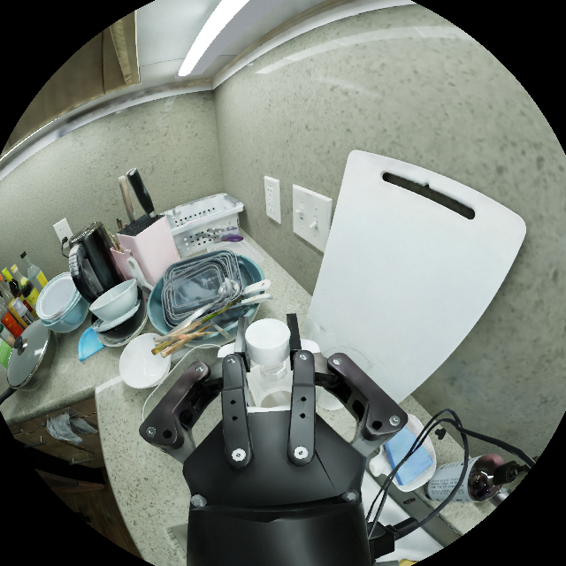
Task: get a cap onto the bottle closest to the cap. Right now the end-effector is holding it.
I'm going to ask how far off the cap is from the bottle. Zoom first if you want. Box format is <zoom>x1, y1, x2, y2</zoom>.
<zoom>220, 340, 320, 440</zoom>
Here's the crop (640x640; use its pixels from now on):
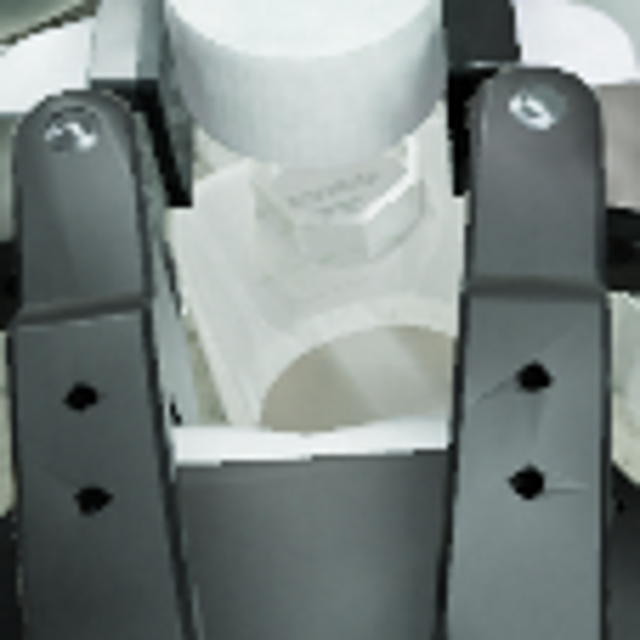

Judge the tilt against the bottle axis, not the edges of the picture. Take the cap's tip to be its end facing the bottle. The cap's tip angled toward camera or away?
toward

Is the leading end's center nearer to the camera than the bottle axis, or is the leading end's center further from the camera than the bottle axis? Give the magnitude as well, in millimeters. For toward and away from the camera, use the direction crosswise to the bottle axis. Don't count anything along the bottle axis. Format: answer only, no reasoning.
nearer, 11 mm

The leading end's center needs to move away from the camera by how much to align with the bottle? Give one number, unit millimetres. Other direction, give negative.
+11

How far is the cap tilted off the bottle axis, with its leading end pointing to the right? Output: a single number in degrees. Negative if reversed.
-2

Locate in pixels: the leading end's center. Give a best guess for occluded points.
(313, 63)

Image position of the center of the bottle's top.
(333, 149)

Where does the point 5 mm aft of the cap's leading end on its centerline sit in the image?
(310, 32)

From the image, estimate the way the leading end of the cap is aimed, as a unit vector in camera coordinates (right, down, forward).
[0.03, 0.87, 0.50]

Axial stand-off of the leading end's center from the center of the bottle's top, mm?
43 mm

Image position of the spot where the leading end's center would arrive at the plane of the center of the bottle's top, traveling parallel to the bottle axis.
(339, 217)
